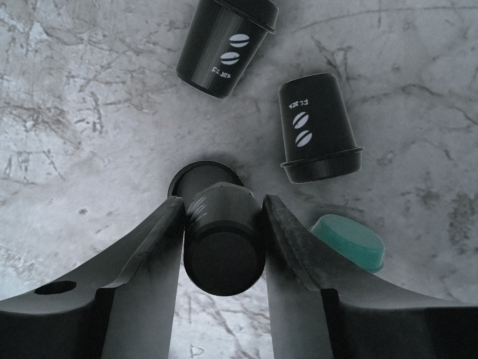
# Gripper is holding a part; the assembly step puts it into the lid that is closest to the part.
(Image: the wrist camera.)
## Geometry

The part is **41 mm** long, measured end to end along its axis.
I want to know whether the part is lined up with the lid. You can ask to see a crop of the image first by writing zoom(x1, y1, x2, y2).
zoom(130, 120, 320, 310)
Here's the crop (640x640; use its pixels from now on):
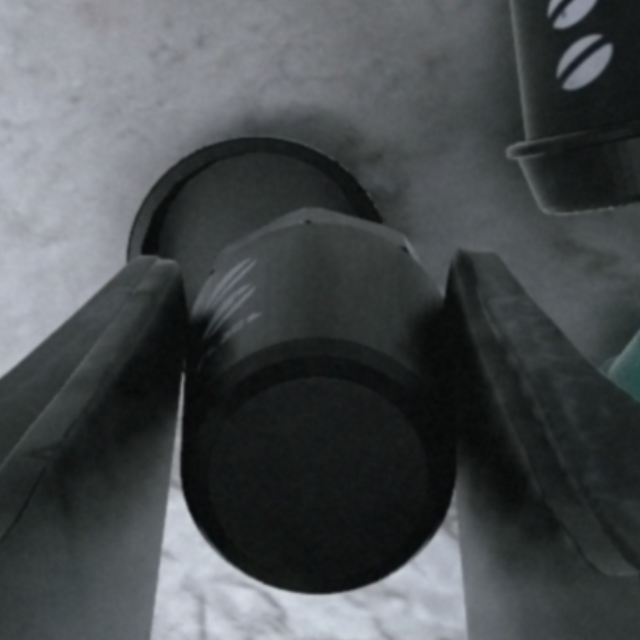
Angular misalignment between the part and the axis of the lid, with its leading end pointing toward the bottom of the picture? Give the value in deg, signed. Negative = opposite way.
-3
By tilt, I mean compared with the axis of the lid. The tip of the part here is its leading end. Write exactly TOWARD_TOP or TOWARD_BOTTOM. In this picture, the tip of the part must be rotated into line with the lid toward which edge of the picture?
TOWARD_BOTTOM
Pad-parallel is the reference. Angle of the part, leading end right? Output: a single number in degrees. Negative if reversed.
-1
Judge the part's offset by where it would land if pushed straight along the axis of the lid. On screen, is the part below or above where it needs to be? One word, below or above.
below
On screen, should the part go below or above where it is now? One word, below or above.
above
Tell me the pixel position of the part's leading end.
(321, 329)
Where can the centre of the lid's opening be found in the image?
(258, 269)
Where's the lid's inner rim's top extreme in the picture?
(257, 151)
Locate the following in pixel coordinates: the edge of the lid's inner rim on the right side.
(377, 268)
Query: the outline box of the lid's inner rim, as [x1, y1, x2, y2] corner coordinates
[141, 153, 375, 381]
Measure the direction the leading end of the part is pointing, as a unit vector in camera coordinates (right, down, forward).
[-0.03, -0.24, 0.97]
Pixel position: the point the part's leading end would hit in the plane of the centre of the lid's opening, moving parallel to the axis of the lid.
(322, 277)
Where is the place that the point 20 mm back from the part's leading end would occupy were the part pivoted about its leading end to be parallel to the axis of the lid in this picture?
(319, 383)
